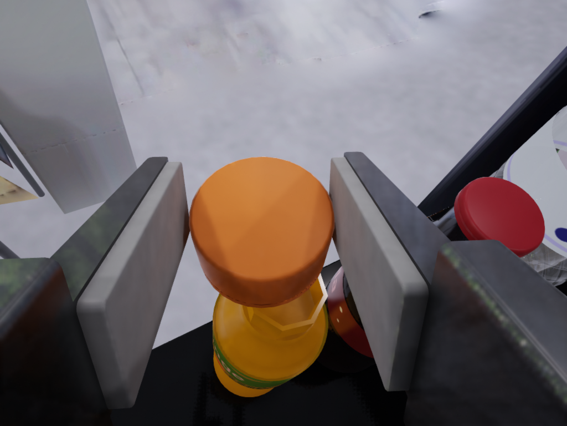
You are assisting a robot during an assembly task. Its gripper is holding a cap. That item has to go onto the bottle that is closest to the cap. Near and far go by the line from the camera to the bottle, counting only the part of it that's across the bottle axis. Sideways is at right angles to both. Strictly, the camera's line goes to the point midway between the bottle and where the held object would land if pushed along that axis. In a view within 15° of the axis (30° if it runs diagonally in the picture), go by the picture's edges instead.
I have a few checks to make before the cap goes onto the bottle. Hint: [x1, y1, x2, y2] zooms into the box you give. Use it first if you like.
[160, 150, 410, 400]
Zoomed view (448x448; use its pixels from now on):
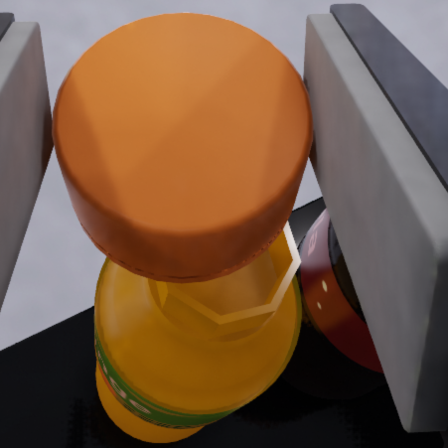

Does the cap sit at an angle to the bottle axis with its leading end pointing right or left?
Right

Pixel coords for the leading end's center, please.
(184, 173)

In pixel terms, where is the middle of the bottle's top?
(228, 249)

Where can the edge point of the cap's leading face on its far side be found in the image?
(223, 84)

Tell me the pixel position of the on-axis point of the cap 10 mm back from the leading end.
(184, 140)

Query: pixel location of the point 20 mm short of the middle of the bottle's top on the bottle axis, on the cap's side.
(250, 209)

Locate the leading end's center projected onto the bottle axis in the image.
(262, 186)

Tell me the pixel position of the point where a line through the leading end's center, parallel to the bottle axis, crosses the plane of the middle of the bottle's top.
(166, 238)

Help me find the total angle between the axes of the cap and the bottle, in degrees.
7
